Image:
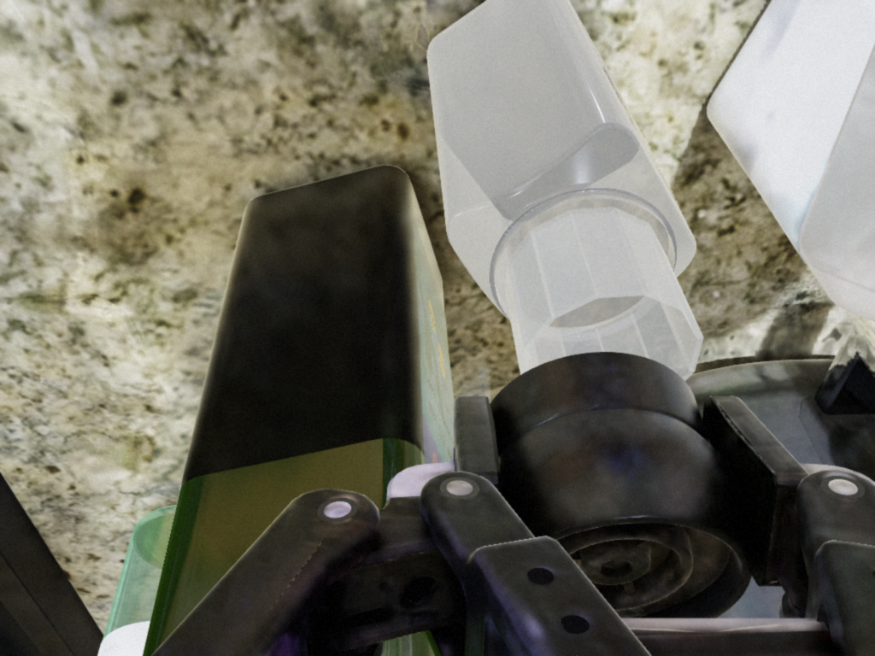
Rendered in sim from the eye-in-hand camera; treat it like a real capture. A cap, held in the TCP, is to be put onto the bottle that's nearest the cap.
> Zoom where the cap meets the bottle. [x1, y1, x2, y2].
[310, 206, 760, 656]
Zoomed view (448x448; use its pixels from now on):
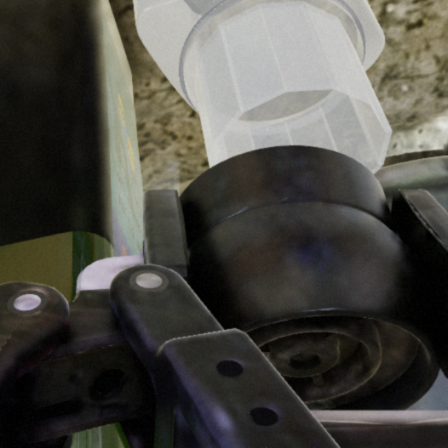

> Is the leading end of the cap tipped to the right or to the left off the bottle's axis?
right

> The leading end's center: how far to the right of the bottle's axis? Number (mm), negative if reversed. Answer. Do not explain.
-9

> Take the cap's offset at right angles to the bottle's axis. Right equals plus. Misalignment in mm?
-9 mm

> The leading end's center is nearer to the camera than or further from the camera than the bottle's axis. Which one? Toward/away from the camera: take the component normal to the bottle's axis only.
further
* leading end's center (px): [276, 220]
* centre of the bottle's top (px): [300, 153]
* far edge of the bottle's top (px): [314, 210]
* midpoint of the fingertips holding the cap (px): [281, 222]
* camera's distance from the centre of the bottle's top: 18.4 cm
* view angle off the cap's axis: 51.1 degrees
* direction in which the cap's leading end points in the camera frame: [-0.02, -0.68, 0.73]
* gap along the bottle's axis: 13 mm
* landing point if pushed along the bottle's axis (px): [265, 178]
